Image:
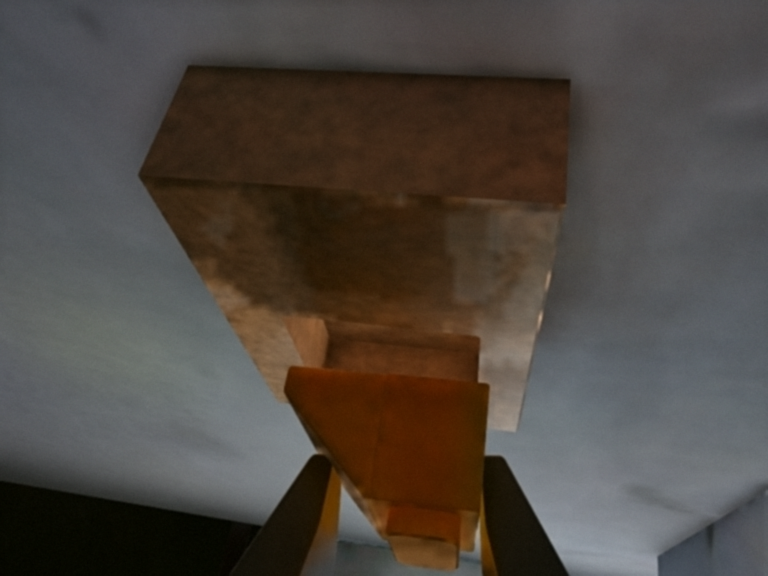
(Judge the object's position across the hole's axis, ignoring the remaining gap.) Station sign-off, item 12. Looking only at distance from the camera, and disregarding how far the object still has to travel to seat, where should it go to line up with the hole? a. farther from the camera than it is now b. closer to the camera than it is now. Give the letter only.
a
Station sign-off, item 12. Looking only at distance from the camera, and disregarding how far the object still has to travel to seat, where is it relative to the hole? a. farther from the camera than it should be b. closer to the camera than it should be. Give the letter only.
b
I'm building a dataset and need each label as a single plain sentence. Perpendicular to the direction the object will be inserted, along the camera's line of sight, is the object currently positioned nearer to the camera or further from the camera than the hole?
It is positioned nearer to the camera.
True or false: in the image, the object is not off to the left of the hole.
True
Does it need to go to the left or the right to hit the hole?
left
